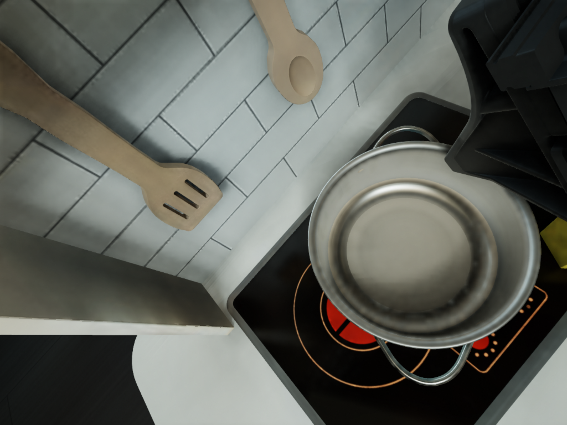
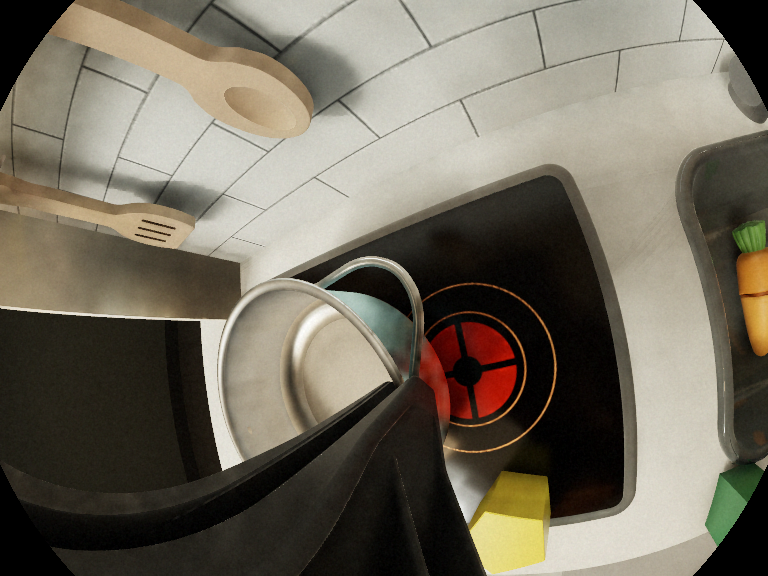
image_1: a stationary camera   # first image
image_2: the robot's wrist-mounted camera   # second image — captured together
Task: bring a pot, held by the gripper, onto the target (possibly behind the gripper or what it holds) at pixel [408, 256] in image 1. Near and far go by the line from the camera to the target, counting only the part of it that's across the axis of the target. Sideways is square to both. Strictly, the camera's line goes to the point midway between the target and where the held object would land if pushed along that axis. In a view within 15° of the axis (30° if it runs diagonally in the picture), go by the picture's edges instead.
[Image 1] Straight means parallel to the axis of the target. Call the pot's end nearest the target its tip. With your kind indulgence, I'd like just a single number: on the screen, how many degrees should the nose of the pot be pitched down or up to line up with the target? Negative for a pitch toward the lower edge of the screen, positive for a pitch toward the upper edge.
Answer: -5°

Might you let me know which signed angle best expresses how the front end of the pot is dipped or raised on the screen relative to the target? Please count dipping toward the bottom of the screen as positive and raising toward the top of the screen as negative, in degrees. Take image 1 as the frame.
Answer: -5°

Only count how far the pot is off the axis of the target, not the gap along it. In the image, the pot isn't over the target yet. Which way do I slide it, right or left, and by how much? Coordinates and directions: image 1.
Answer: Right, 2.3 mm

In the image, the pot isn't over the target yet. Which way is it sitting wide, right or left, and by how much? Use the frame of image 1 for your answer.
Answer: Left, 2.3 mm

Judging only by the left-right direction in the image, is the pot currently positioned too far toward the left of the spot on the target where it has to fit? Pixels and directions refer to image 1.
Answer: Yes

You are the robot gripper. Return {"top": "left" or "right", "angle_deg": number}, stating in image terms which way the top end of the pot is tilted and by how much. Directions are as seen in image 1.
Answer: {"top": "right", "angle_deg": 4}
